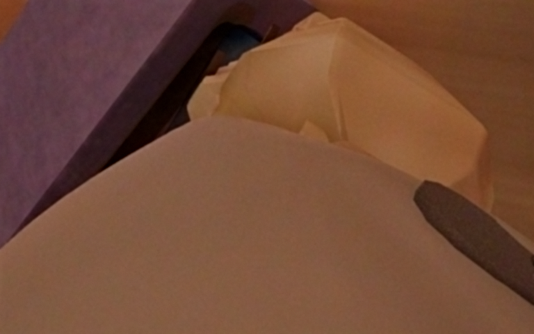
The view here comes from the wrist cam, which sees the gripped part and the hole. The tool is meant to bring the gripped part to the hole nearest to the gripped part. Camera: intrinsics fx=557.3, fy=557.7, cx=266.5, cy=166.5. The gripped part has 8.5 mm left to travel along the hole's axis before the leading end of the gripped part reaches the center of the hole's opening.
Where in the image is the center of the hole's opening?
[157, 118]
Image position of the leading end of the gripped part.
[177, 123]
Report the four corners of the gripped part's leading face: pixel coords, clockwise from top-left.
[228, 20], [245, 26], [134, 208], [111, 216]
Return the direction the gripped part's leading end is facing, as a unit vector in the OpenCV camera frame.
[-0.79, -0.59, 0.18]
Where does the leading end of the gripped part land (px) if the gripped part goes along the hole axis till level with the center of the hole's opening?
[159, 106]
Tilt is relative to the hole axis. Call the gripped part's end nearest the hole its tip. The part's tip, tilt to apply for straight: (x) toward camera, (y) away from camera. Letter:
x
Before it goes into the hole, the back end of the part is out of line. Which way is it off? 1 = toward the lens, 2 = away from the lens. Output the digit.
1
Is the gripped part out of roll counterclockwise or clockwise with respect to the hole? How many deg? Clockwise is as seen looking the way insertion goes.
clockwise, 1.0 degrees
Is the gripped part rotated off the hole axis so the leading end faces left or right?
left
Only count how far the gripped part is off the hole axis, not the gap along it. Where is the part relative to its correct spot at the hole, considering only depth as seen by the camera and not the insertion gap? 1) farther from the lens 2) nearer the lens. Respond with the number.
2
